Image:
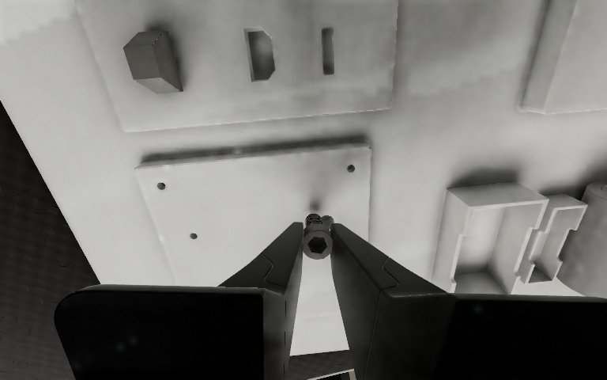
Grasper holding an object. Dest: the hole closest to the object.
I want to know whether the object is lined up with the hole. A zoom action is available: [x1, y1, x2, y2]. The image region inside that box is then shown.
[270, 180, 370, 280]
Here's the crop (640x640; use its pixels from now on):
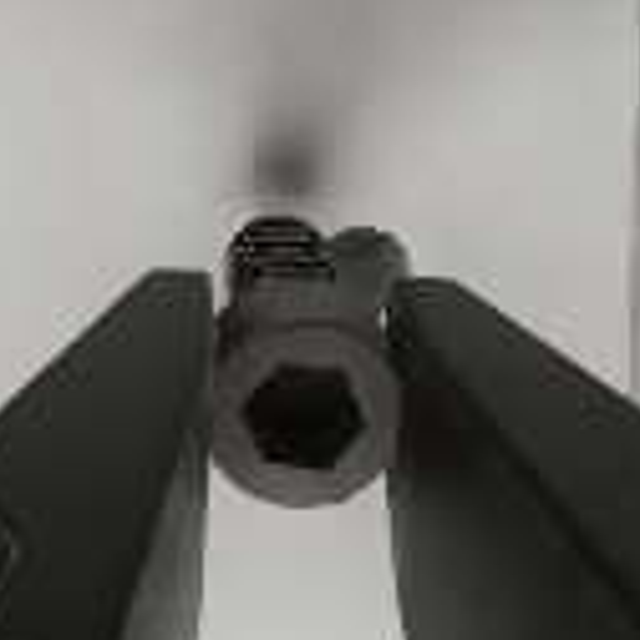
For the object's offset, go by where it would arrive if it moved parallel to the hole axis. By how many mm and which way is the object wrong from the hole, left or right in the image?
6 mm left
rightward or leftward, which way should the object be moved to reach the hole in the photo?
rightward
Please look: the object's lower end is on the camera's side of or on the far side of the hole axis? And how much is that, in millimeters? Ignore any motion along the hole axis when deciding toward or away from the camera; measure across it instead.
camera's side, 6 mm
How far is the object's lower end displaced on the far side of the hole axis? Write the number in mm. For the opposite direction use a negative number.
-6
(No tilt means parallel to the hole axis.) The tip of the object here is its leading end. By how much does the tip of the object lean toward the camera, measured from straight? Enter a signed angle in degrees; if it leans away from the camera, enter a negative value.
-12.7°
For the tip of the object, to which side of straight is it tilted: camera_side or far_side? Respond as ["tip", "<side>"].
["tip", "far_side"]
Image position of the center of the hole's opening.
(358, 276)
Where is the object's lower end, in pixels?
(276, 262)
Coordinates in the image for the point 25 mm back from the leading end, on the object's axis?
(299, 394)
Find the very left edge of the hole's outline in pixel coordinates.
(304, 287)
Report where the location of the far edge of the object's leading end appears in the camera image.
(287, 311)
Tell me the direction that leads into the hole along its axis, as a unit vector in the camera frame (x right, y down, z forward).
[-0.06, -0.42, 0.90]
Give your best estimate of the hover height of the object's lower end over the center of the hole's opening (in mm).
5 mm
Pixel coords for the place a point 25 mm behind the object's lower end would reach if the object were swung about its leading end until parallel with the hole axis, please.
(312, 468)
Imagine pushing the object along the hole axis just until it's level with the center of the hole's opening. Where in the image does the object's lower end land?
(270, 226)
